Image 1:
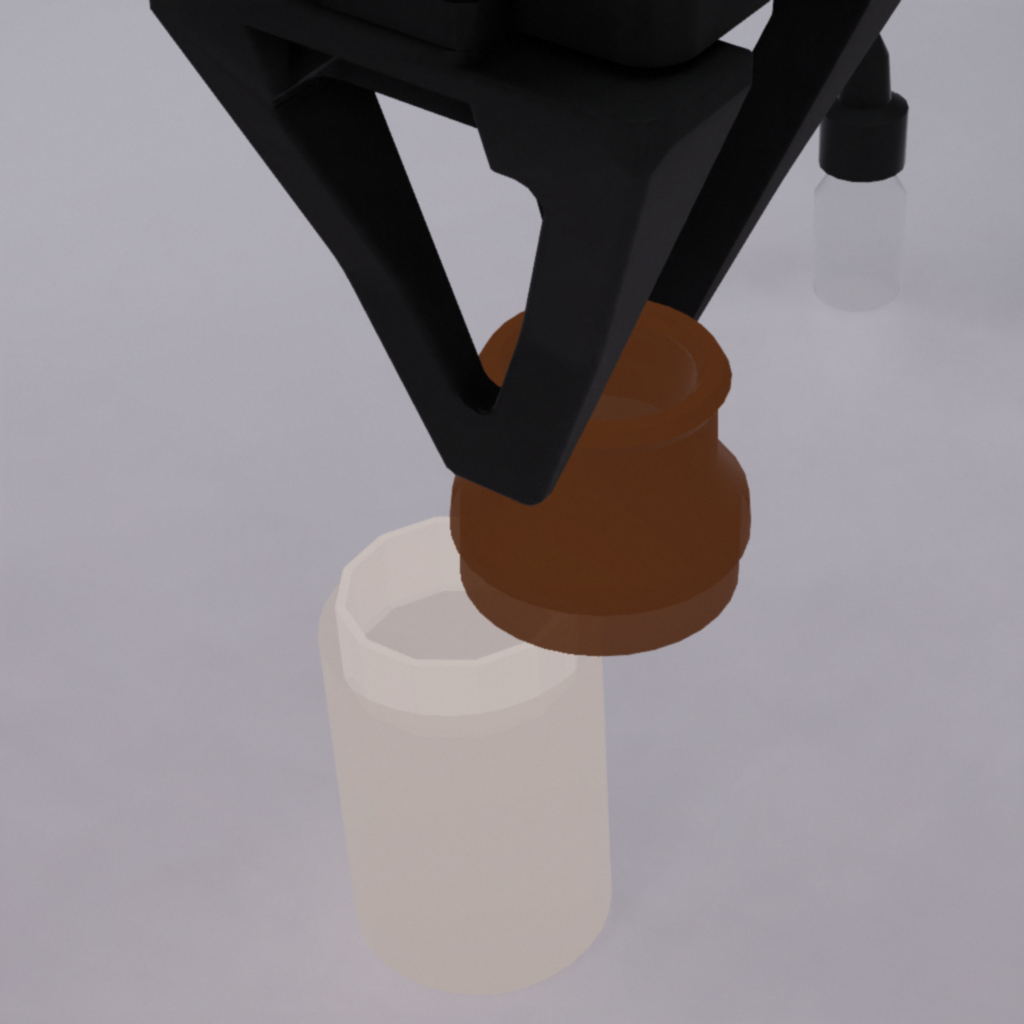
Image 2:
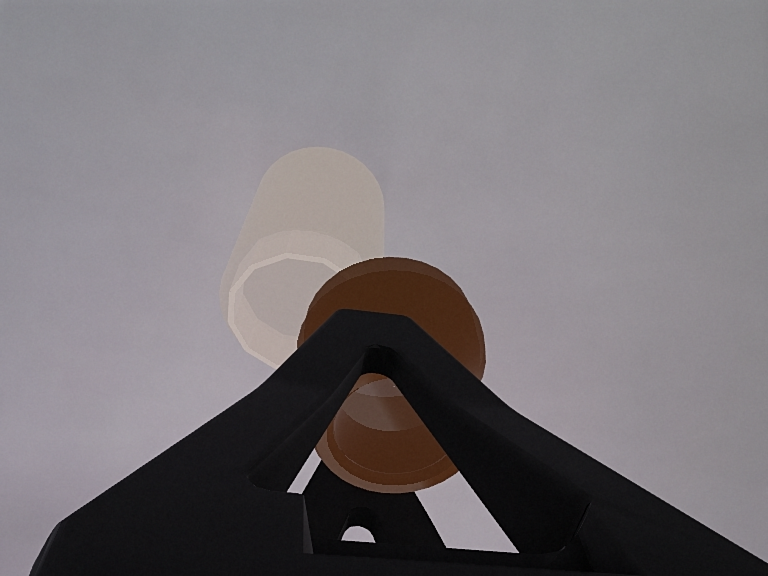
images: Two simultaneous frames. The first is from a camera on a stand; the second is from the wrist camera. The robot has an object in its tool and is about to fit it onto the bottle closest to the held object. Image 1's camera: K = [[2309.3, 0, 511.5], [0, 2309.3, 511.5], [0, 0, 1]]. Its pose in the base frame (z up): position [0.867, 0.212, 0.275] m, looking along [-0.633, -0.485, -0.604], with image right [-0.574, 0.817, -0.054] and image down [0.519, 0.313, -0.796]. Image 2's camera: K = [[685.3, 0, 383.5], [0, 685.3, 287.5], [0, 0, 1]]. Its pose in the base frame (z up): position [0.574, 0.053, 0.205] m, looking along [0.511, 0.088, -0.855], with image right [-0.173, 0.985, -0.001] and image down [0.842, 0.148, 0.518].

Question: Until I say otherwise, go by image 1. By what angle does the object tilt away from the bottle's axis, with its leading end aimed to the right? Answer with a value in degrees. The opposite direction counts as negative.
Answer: -3
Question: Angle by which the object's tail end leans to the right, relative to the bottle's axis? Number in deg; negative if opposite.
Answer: 3
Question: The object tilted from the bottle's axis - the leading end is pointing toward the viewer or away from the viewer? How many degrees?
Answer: Away, 1 degree
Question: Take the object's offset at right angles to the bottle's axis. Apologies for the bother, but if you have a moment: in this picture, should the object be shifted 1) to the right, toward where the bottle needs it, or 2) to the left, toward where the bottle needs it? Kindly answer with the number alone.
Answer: 2
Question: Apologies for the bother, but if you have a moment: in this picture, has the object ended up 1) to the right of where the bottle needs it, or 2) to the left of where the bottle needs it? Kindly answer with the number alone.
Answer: 1
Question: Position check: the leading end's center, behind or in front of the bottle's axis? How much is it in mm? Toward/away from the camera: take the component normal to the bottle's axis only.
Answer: In front, 8 mm
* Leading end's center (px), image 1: (599, 563)
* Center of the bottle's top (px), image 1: (456, 588)
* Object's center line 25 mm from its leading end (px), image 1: (602, 416)
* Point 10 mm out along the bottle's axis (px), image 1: (451, 533)
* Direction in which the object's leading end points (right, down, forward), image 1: [0.01, 0.79, 0.61]
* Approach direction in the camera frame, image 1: [0.05, 0.80, 0.60]
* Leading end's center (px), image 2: (389, 331)
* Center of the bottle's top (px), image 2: (299, 316)
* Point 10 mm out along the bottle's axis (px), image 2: (294, 340)
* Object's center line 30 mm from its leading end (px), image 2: (397, 420)
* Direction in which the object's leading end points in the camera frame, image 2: [-0.05, -0.51, 0.86]
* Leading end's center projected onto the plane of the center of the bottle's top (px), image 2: (388, 309)
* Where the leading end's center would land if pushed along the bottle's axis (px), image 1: (601, 615)
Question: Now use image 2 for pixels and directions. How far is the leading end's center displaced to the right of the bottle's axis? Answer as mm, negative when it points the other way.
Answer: 21
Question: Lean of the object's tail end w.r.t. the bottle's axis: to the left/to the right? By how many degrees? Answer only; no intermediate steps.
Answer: Right, 3 degrees
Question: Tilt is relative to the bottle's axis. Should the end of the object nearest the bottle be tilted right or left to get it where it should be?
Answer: right
